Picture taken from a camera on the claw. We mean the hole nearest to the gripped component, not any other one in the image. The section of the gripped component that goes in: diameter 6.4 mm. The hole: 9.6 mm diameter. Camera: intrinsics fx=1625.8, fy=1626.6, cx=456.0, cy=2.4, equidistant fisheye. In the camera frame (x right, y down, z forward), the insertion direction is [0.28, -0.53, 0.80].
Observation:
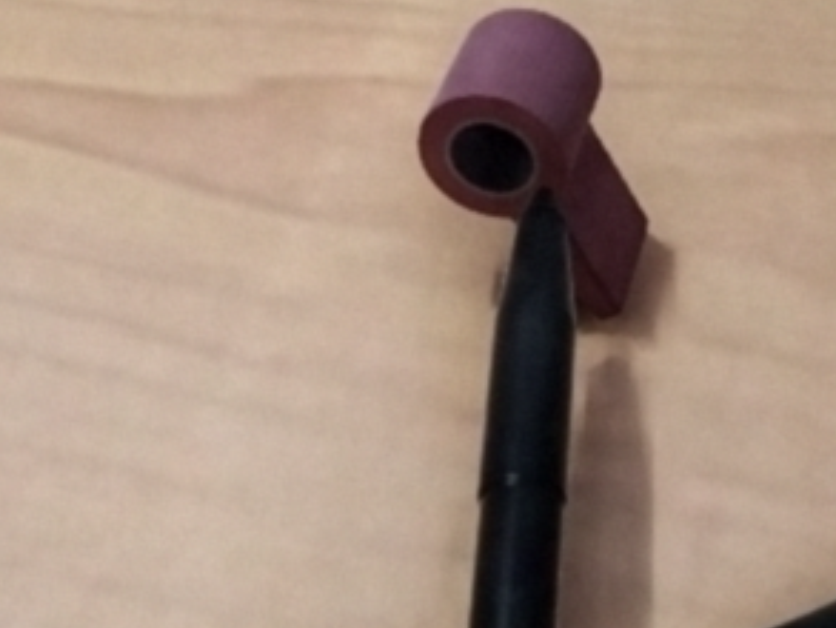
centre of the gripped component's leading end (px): (543, 191)
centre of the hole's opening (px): (491, 158)
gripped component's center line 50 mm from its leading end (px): (519, 584)
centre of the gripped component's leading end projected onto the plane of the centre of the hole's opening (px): (548, 179)

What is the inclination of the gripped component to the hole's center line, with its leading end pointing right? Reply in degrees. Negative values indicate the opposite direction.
-12

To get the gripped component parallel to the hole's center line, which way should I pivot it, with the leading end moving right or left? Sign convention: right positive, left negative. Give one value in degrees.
12
